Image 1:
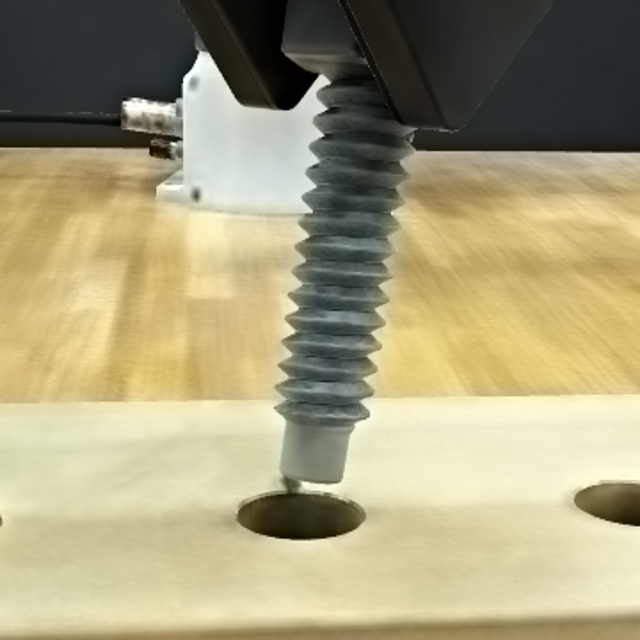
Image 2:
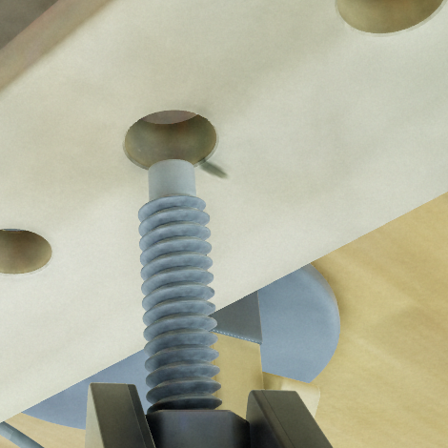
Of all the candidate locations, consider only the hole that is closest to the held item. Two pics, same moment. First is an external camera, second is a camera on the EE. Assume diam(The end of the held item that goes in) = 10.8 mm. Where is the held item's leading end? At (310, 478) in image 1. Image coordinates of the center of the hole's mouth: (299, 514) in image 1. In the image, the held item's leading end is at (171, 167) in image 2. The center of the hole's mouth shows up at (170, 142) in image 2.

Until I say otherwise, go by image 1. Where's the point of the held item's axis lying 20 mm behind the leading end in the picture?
(339, 292)

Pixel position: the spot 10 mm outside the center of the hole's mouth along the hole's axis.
(300, 428)

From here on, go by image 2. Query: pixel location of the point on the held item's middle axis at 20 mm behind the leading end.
(177, 287)

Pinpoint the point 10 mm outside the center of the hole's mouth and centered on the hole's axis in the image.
(173, 192)

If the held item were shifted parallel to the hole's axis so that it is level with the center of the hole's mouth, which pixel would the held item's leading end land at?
(169, 149)

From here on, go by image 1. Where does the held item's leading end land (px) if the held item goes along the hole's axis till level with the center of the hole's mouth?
(309, 509)

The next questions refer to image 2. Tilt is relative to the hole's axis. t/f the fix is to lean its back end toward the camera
true

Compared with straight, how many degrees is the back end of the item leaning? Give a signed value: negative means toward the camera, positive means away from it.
+14°

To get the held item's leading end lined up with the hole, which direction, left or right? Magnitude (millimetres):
0.1 mm right

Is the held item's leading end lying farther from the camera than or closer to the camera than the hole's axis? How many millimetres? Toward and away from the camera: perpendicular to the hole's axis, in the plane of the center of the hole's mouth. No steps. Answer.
1.8 mm farther

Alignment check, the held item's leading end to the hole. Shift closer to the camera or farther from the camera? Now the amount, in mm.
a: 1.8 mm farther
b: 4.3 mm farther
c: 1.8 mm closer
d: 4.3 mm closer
c
